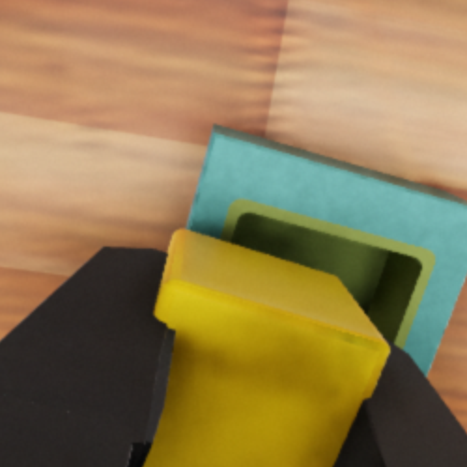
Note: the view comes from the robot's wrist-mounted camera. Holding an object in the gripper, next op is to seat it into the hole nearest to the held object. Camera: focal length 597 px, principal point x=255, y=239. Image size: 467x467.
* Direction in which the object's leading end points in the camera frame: [-0.09, -0.23, 0.97]
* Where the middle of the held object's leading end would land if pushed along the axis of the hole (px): x=231, y=324

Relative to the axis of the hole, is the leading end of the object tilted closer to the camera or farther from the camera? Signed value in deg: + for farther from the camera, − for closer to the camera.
1

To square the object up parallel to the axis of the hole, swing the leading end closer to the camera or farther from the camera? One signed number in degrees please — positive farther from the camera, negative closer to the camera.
-1
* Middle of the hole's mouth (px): x=304, y=325

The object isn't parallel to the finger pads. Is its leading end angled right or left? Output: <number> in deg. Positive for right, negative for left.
1
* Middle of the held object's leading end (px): x=232, y=331
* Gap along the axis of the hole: 3.0 mm

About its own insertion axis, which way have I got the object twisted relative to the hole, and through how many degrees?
Clockwise, through 3 degrees.

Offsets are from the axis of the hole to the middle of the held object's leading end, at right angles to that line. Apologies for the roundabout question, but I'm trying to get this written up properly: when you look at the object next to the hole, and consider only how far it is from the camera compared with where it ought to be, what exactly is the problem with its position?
It's too close to the camera

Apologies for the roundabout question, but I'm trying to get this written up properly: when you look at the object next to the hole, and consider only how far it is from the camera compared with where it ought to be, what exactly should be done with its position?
Move it farther from the camera
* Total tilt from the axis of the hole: 2 degrees
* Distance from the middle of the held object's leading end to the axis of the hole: 12.8 mm
